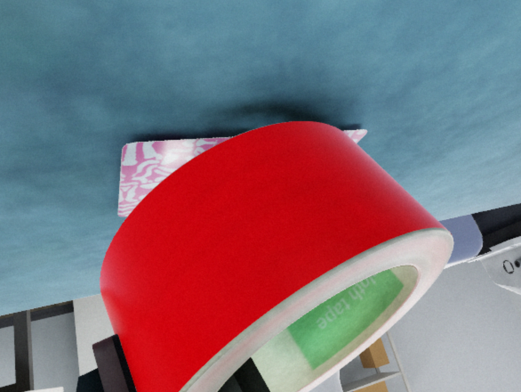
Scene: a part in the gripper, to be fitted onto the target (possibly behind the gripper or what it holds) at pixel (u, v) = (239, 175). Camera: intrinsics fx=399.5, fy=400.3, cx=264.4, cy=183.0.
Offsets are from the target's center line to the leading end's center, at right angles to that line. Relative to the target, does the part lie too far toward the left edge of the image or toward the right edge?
It lies too far toward the left edge.
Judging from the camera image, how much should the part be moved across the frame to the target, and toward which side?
3 mm toward the right
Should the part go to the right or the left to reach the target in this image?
The right
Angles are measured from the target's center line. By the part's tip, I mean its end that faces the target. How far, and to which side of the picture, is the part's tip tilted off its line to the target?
16° to the left
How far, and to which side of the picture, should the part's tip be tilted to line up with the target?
16° to the right
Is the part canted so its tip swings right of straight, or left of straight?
Left
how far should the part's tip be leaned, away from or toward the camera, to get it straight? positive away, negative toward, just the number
-16°
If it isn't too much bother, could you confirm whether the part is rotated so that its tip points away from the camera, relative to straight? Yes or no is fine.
Yes
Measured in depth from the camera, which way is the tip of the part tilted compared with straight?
Away from the camera
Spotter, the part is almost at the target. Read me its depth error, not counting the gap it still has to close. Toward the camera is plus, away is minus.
+3 mm
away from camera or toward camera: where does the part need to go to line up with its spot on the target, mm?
away from camera, 3 mm
